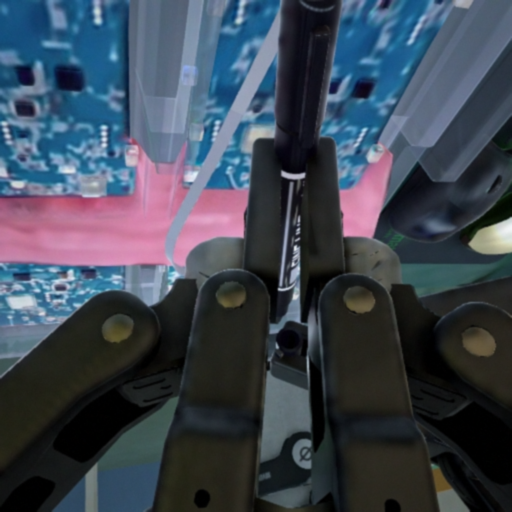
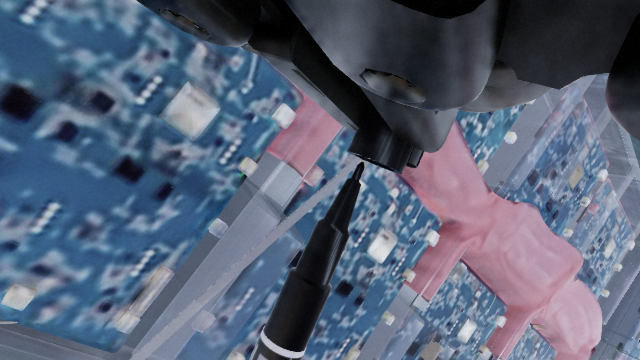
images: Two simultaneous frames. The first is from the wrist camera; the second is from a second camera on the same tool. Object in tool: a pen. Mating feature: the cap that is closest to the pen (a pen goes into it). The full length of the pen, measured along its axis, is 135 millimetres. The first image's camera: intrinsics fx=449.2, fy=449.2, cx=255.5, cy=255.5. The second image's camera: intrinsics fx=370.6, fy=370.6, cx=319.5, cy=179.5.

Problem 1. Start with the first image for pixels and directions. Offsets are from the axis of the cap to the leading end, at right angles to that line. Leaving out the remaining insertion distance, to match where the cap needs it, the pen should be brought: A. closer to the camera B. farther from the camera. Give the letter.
A
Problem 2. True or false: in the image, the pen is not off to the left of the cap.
False
